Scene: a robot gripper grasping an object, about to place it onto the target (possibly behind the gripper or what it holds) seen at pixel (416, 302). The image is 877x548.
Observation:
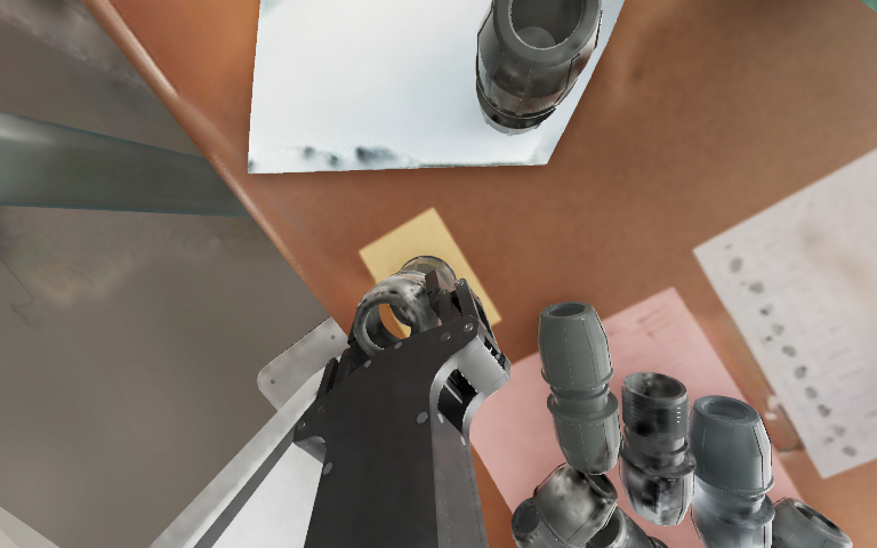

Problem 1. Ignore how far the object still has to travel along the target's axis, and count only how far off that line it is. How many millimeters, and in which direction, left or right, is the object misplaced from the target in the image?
2 mm, left
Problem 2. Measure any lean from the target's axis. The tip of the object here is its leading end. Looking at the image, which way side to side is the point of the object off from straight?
Right
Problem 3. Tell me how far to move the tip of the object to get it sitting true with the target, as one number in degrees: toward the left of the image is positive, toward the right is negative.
3°
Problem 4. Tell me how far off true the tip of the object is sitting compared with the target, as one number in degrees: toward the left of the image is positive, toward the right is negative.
-3°
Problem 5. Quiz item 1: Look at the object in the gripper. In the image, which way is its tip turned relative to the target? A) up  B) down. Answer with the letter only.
B
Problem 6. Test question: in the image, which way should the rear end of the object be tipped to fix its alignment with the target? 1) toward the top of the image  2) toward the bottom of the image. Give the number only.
2
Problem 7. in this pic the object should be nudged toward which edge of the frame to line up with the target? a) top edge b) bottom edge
a
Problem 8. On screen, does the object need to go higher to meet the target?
Yes
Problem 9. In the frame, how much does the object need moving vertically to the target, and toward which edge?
2 mm, toward the top edge
